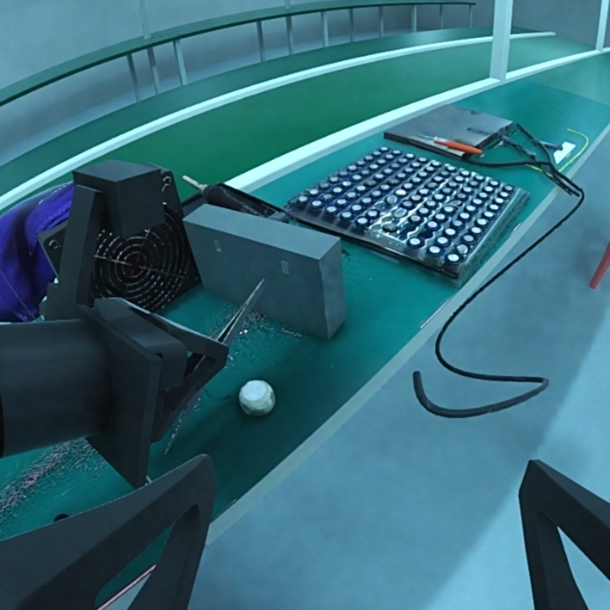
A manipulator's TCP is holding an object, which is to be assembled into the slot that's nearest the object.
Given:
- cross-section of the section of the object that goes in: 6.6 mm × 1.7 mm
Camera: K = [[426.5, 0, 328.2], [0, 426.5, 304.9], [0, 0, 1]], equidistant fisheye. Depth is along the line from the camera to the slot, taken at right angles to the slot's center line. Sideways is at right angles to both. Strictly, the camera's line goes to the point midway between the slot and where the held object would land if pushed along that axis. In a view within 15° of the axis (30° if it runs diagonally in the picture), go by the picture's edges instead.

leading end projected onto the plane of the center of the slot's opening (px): (281, 265)
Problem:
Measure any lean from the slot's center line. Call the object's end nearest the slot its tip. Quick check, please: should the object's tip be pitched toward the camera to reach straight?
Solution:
No
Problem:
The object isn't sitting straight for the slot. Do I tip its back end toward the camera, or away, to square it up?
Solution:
Toward
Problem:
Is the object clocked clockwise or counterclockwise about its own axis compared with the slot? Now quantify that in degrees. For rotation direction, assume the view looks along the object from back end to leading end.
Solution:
Can't tell exactly from this view: somewhere between 9° clockwise and 33° counterclockwise. I'd look again from closer, or from another side.
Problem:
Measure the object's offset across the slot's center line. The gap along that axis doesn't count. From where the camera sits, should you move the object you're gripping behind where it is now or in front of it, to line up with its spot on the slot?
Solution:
In front
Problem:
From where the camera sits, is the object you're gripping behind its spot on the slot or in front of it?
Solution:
Behind
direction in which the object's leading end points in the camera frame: [0.47, -0.79, 0.39]
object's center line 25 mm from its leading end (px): (245, 309)
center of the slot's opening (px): (284, 267)
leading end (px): (265, 281)
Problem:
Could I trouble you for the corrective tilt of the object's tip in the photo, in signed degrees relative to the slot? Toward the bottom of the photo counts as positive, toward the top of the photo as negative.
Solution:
+11°
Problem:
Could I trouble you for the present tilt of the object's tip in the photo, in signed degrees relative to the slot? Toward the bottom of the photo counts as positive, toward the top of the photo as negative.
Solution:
-11°
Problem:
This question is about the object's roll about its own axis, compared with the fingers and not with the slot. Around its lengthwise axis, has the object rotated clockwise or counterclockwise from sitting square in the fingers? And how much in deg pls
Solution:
Unclear from this view: probably between 12° clockwise and 30° counterclockwise. A closer look or another angle would help.
